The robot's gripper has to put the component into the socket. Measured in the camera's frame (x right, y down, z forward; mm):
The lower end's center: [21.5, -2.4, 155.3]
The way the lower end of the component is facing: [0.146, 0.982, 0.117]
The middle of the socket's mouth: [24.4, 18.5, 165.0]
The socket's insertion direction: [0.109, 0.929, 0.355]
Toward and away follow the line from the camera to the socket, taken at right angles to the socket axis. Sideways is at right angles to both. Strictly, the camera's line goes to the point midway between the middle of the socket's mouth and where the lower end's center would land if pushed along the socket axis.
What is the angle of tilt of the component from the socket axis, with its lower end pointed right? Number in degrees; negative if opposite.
4
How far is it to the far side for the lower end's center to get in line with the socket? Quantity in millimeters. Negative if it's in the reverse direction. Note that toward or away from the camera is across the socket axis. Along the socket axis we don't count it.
2
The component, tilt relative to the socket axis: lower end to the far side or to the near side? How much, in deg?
14° to the near side
